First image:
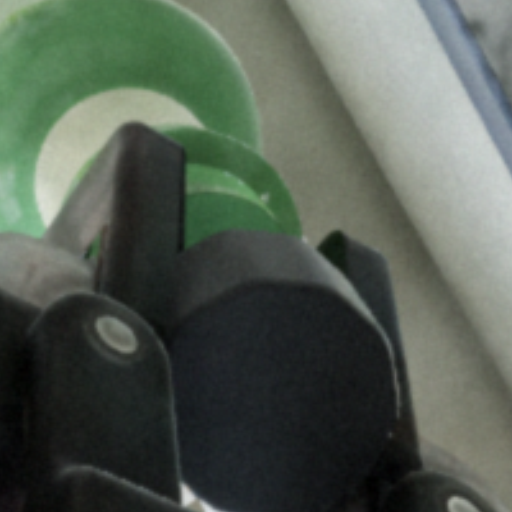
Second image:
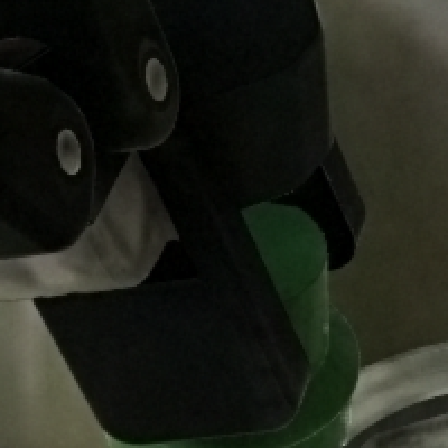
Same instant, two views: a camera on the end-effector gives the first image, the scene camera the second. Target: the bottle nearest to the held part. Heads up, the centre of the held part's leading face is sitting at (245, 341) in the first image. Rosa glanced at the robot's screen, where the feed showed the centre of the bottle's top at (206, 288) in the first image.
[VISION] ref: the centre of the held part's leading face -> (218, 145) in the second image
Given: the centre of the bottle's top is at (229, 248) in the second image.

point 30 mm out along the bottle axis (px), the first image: (270, 375)
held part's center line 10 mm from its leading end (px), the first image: (263, 383)
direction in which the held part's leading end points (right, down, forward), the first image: [-0.11, -0.18, 0.98]
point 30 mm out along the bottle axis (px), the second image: (232, 12)
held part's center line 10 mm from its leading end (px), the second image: (208, 64)
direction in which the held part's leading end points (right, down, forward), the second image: [-0.01, 0.78, 0.62]
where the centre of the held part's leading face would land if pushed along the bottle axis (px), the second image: (217, 256)
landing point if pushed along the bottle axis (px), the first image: (216, 301)
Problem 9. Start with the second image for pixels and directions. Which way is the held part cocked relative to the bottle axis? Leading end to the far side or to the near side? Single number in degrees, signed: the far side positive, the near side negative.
-1
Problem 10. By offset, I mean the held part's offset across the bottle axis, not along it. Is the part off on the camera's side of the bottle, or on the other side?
the camera's side
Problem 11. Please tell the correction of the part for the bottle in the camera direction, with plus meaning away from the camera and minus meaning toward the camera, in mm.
+1.4 mm
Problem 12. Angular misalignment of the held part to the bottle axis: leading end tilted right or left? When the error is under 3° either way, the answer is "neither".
right
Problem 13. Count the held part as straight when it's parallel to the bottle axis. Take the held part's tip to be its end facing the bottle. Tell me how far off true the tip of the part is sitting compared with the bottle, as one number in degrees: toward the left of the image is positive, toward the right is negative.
-6°
